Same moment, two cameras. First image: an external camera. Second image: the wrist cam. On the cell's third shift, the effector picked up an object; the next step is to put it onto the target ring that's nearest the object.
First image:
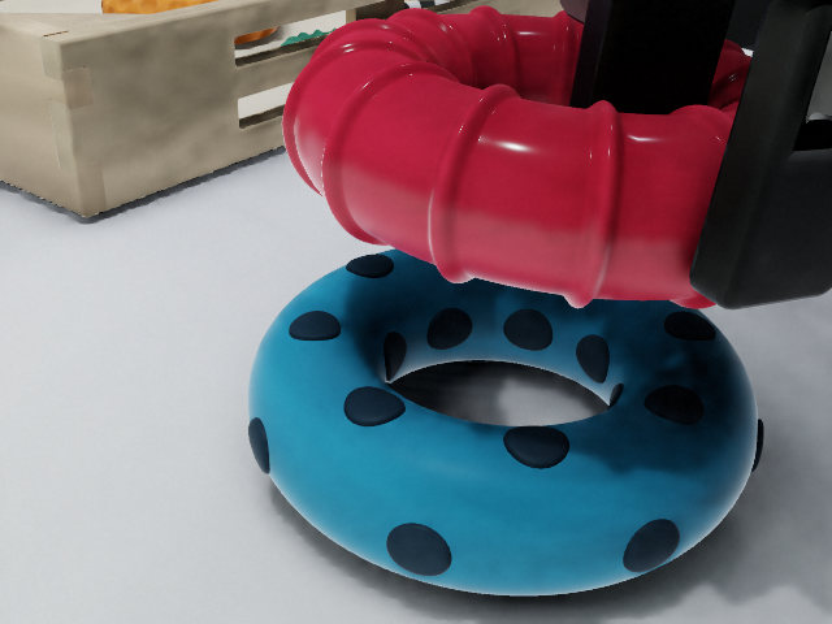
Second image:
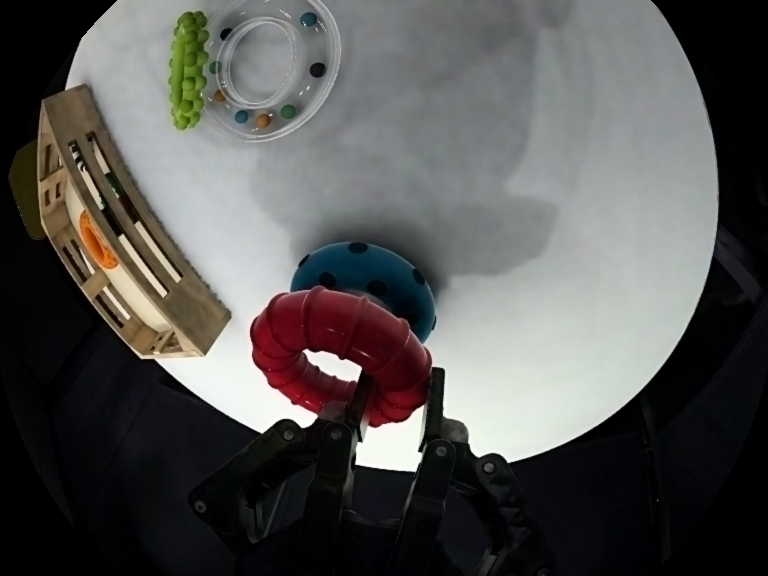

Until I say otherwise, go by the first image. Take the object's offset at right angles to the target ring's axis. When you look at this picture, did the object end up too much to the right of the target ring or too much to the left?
right

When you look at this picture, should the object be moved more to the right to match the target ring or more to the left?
left

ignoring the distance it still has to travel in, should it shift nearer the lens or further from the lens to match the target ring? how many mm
nearer the lens, 2.8 mm

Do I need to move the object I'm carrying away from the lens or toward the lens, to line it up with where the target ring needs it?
I need to move it toward the lens.

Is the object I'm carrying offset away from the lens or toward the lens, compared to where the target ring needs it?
It's offset away from the lens.

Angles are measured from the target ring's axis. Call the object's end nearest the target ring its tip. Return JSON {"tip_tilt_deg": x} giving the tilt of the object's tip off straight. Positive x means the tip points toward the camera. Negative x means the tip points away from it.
{"tip_tilt_deg": 3}

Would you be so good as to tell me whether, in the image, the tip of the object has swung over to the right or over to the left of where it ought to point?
It has swung 3° over to the left.
